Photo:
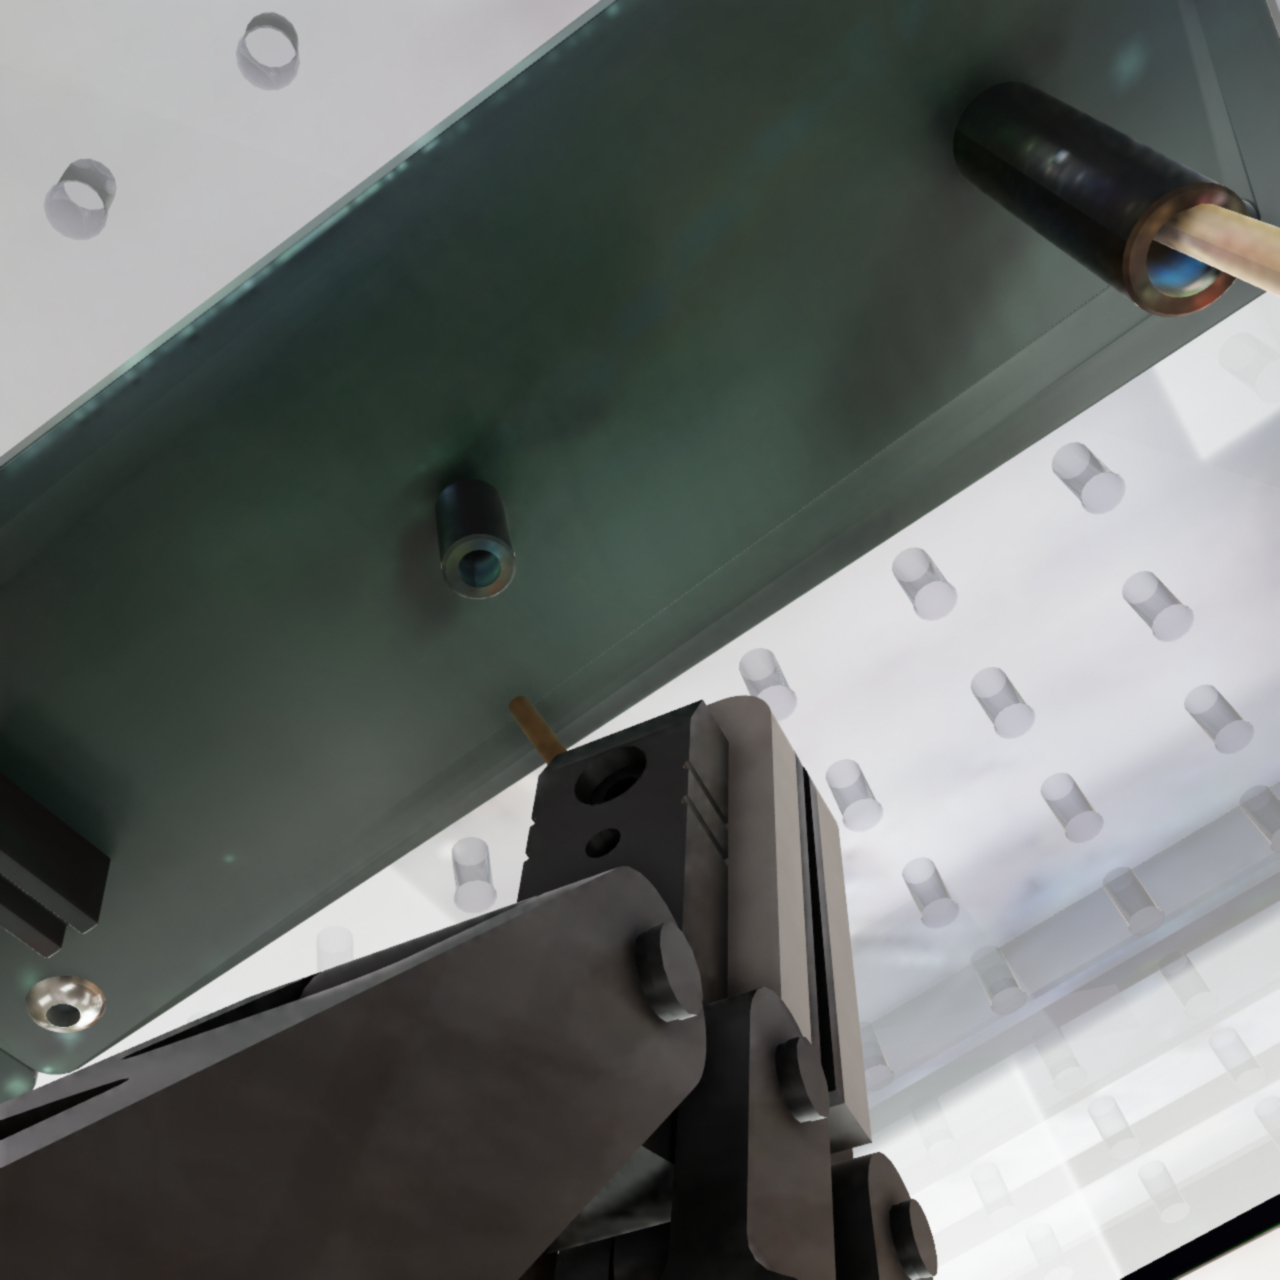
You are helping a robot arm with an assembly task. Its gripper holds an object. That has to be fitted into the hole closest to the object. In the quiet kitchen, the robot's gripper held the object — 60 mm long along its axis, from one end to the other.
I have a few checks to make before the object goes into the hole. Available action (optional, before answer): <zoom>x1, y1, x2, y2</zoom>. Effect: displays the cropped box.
<zoom>320, 500, 680, 860</zoom>
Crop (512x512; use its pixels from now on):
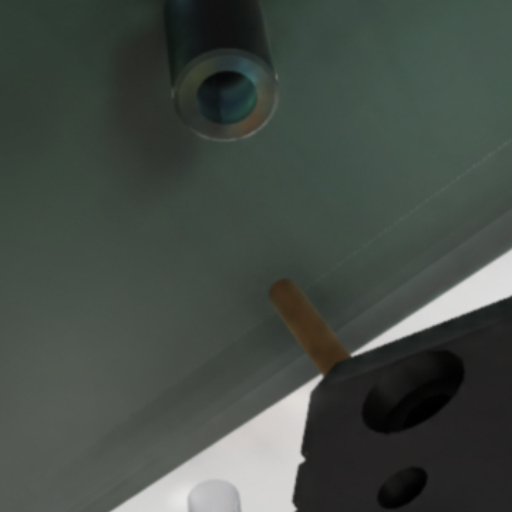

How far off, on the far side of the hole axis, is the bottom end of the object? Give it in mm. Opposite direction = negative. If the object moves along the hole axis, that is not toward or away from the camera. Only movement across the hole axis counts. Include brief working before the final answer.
Leading end at [282, 292], hole at [226, 97]
Gap along the axis ≈ 4.8 mm
Pushed straight in, it lands at [276, 258]
Its miss has a component of 166.8 px further from the camera
Scale that way ≈ 11.08 px/mm
Offset = 166.8 / 11.08 = 15.1 mm
Answer: +15.1

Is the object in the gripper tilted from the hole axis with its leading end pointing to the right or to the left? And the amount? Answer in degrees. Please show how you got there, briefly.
Leading end at [282, 292]
10 mm back along its center line: [322, 345]
If it were straight, that would be at [296, 368]
The difference has a component of 29.0 px to the right
At about 13.74 px/mm, that's 29.0 / 13.74 = 2.1 mm
Its tail end leans asin(2.1 / 10) = 12° that way, so its leading end points to the left
Answer: left, 12 deg

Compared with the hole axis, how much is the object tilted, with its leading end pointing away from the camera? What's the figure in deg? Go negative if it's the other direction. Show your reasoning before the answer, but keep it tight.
Leading end at [282, 292]
10 mm back along its center line: [322, 345]
If it were straight, that would be at [296, 368]
The difference has a component of 15.4 px nearer to the camera
At about 11.04 px/mm, that's 15.4 / 11.04 = 1.4 mm
Its tail end leans asin(1.4 / 10) = 8° that way, so its leading end points further from the camera
Answer: +8

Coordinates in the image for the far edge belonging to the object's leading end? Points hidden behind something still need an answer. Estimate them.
[285, 306]

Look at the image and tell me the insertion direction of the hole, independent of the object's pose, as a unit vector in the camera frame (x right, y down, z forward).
[-0.17, -0.52, 0.84]

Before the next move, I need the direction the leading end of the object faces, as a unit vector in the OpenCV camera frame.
[-0.36, -0.35, 0.86]

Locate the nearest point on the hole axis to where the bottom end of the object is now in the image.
[231, 129]

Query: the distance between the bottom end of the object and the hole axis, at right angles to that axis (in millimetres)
15.1 mm
